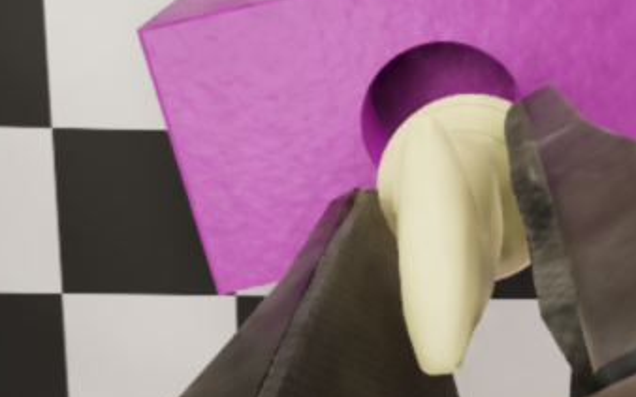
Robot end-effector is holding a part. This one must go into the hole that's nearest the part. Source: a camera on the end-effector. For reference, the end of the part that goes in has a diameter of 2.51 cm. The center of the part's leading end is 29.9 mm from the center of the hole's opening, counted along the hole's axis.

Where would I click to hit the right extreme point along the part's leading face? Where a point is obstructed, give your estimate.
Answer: (566, 181)
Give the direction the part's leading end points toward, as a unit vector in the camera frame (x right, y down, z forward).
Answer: [0.10, -0.12, 0.99]
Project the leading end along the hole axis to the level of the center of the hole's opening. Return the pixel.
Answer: (466, 126)
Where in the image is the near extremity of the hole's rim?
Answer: (437, 41)
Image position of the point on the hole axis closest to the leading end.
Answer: (446, 182)
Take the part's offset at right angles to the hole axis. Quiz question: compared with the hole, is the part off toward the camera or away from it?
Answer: Away from it
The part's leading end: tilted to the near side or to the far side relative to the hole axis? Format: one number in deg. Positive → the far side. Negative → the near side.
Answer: 9
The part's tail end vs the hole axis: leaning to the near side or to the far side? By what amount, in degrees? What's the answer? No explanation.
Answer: 9 degrees to the near side
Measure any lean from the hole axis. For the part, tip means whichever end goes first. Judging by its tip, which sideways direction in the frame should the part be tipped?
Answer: Left
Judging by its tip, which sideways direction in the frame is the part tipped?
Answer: Right
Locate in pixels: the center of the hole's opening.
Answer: (443, 122)
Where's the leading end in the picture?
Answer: (473, 186)
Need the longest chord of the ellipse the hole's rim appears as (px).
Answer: 166
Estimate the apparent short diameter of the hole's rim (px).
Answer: 159
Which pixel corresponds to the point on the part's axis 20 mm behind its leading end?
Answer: (454, 217)
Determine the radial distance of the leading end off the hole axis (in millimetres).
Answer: 4
